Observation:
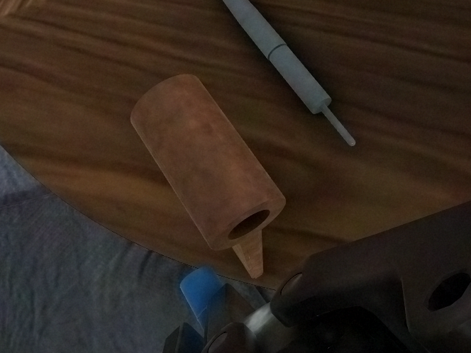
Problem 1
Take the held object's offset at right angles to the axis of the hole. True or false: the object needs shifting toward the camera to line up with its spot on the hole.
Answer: True
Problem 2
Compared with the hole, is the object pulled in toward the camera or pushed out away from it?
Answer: Pushed out
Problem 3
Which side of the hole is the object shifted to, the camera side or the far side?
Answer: The far side, 8.2 mm.
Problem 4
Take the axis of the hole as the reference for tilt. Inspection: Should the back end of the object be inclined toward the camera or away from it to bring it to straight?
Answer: The back end should be inclined 6° away from the camera.
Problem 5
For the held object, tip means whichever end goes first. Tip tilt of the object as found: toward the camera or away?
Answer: As found, the tip is tilted 6° away from the camera.
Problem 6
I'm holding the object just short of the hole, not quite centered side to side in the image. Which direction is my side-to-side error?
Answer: Leftward.
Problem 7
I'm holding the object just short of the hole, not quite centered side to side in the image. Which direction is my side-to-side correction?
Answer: Rightward.
